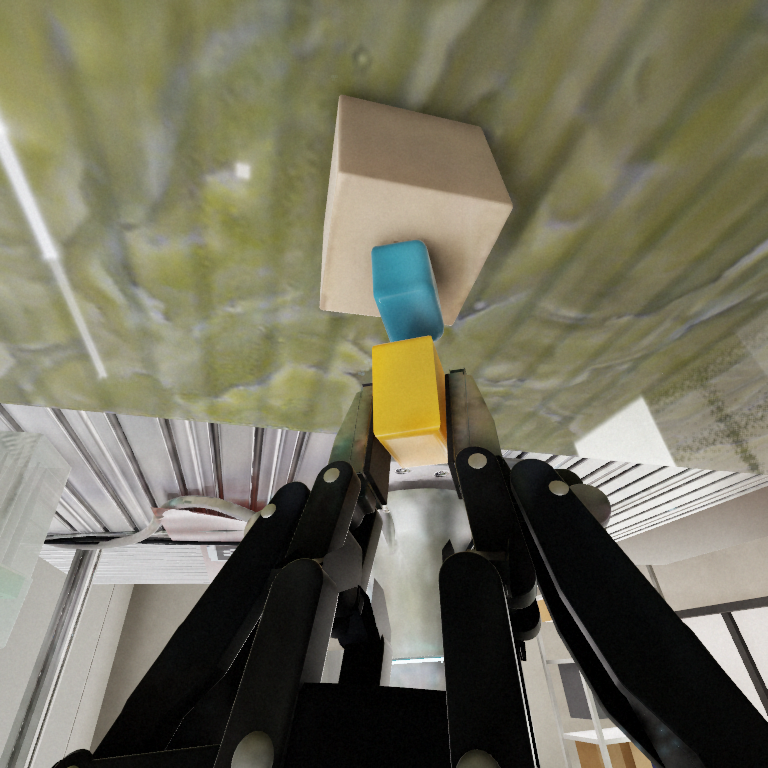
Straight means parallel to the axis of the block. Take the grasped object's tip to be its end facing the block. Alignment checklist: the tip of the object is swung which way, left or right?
right
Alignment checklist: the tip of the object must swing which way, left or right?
left
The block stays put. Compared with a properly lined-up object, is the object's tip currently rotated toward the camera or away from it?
The tip is rotated 7° toward the camera.
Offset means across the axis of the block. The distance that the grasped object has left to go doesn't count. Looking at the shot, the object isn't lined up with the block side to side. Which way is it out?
Left
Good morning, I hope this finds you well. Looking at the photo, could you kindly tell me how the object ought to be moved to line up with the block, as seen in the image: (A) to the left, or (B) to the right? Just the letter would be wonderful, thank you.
B
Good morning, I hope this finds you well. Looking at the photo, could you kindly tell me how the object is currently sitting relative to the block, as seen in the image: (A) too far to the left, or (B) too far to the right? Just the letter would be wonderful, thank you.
A
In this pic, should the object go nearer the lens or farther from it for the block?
Nearer
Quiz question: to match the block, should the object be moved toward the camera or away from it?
Toward it
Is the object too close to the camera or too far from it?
Too far
